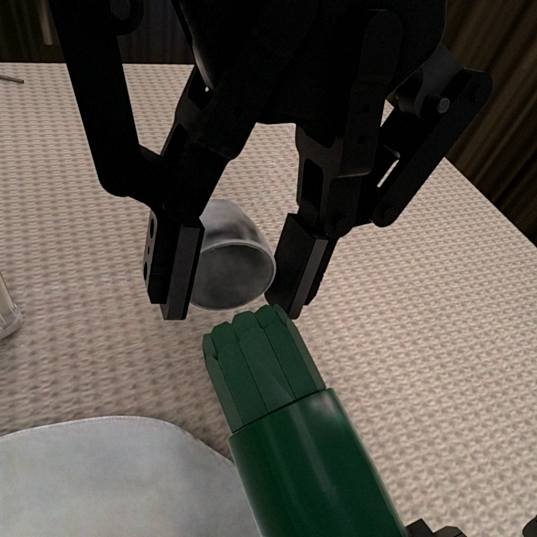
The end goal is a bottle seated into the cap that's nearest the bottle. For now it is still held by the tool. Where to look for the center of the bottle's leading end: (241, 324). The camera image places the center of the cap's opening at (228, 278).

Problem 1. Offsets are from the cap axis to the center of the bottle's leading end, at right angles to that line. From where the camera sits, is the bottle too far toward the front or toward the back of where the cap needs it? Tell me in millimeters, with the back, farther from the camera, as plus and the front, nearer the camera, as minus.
-2.7 mm
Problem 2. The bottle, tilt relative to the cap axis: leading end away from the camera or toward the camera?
toward
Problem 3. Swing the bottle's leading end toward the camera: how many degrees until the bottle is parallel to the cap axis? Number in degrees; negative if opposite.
-21
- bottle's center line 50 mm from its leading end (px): (307, 472)
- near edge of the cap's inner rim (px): (218, 246)
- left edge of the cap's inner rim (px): (184, 291)
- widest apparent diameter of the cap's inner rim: 90 px
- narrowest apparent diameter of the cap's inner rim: 61 px
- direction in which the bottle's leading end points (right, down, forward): [-0.42, -0.84, 0.35]
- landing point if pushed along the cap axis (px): (226, 274)
